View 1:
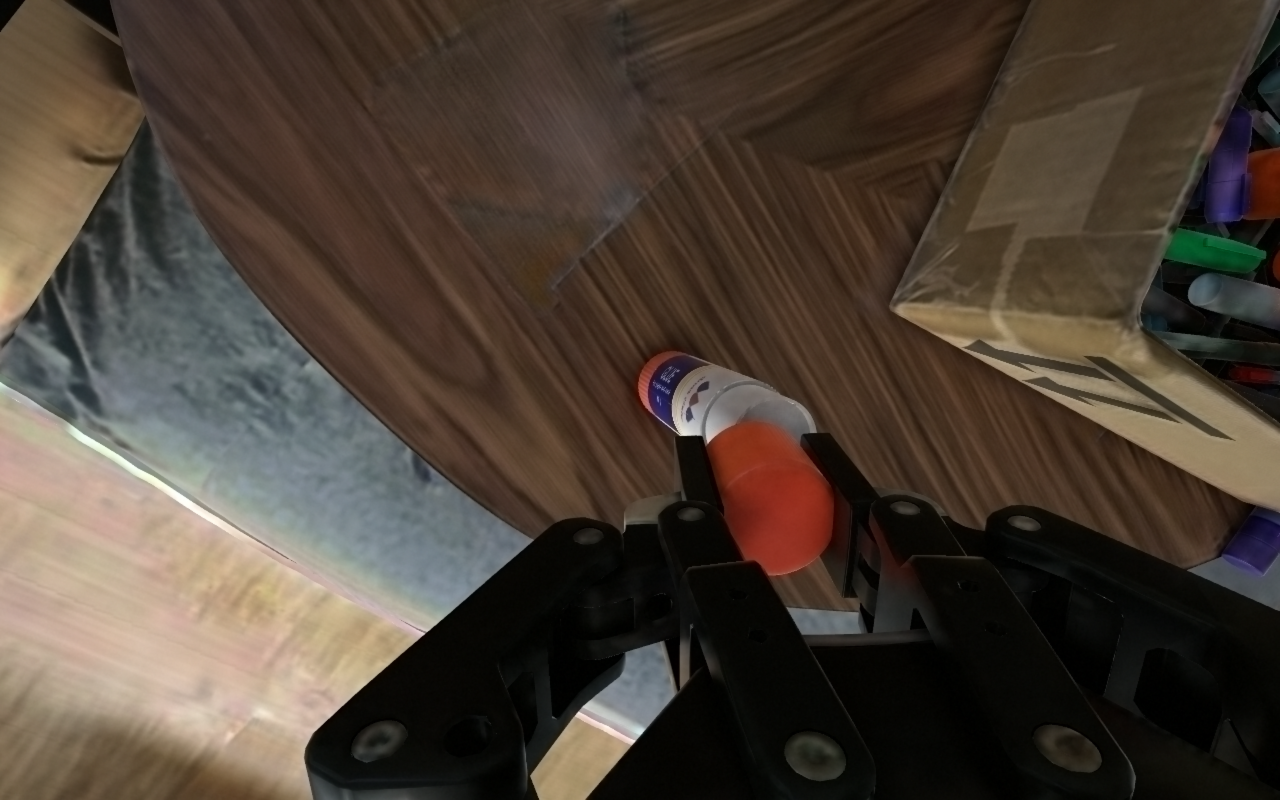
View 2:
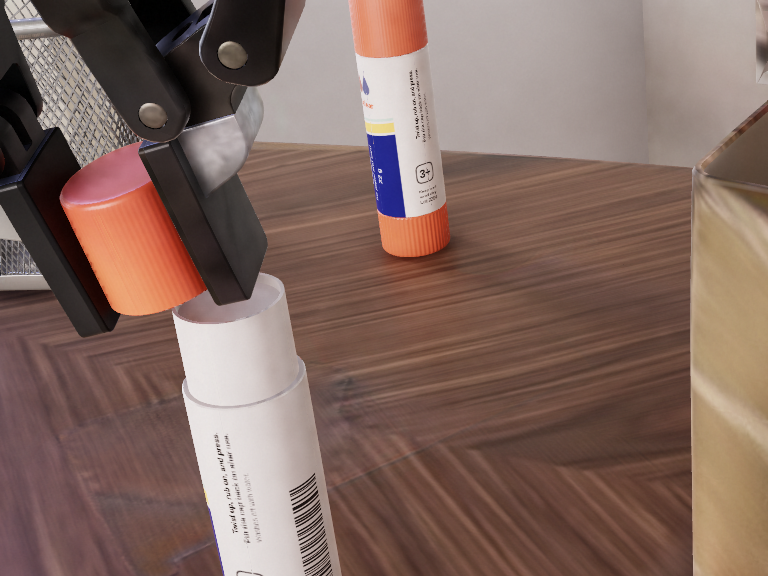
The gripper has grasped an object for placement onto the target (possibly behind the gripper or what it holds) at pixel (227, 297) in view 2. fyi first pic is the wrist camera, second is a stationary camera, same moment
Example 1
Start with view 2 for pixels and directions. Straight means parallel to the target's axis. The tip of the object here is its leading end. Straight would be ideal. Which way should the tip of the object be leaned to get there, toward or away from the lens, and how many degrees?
Toward the lens, 2°
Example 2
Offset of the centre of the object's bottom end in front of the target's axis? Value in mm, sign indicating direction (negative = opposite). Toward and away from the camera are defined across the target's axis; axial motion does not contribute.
+1.4
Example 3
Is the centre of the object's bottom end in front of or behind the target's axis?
In front
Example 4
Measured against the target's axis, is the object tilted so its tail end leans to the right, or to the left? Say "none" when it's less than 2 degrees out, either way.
Left
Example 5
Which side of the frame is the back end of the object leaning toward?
Left
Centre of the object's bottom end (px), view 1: [751, 473]
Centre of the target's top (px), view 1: [774, 442]
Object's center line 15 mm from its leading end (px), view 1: [764, 499]
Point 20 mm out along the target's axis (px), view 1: [810, 463]
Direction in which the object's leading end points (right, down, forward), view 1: [-0.05, -0.28, 0.96]
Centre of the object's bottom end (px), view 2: [171, 277]
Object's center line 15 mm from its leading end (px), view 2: [142, 215]
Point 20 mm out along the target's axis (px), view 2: [210, 209]
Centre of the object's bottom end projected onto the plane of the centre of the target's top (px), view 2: [178, 310]
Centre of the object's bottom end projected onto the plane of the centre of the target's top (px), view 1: [739, 465]
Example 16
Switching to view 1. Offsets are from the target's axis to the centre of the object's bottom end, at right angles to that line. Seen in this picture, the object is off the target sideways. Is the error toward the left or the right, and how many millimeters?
Toward the left, 9.1 mm
